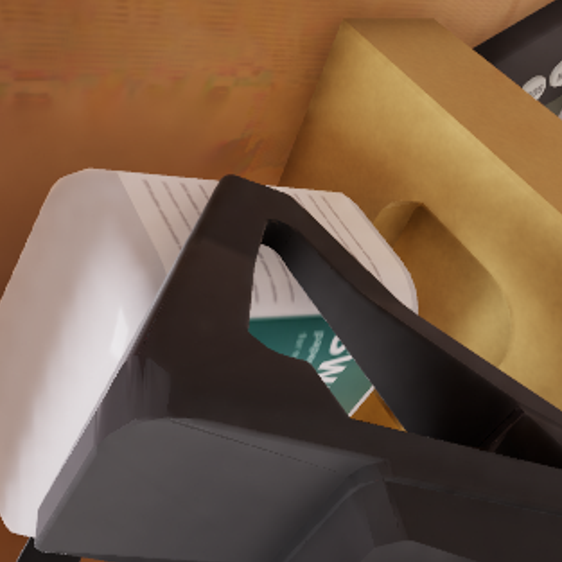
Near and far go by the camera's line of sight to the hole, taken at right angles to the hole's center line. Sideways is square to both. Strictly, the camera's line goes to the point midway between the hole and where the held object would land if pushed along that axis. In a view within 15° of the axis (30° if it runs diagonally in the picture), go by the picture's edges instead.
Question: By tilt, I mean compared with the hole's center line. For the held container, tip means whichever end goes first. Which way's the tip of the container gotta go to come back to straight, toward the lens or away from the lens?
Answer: Toward
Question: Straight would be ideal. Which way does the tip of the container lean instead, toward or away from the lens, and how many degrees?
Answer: Away from the lens, 10°
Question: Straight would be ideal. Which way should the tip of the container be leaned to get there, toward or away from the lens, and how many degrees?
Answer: Toward the lens, 10°
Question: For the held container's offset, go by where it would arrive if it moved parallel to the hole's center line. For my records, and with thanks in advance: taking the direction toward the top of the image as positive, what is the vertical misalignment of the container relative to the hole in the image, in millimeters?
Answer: +7.4 mm
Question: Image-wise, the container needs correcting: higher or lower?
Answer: Lower
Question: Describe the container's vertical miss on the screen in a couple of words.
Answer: Too far up
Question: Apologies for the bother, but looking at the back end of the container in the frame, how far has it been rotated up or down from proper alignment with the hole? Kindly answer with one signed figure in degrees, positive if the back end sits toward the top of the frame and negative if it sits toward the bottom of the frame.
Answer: +9°
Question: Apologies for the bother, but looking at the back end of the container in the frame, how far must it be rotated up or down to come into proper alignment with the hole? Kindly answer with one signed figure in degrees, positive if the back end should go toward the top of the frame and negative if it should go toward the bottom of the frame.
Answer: -9°
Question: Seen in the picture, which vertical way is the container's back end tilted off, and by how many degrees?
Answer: Up, 9°
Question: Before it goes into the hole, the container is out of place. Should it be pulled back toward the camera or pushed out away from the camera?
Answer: Pulled back
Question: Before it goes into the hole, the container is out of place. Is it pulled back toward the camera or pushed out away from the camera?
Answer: Pushed out
